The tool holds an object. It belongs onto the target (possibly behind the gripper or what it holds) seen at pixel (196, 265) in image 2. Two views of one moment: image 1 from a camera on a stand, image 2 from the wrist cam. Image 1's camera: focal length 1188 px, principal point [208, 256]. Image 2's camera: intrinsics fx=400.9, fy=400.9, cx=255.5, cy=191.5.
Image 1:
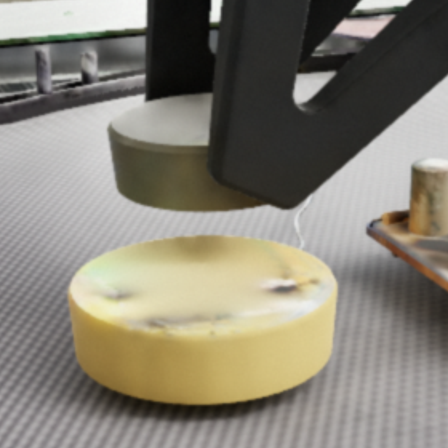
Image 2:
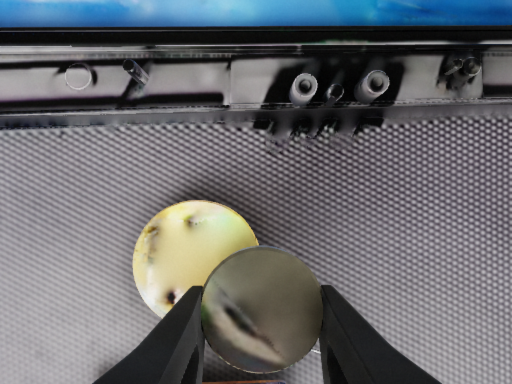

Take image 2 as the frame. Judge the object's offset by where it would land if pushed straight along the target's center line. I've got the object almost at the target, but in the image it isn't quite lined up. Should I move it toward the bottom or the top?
top

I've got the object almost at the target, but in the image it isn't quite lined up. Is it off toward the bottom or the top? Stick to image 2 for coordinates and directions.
bottom

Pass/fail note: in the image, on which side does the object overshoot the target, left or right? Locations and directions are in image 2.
Right
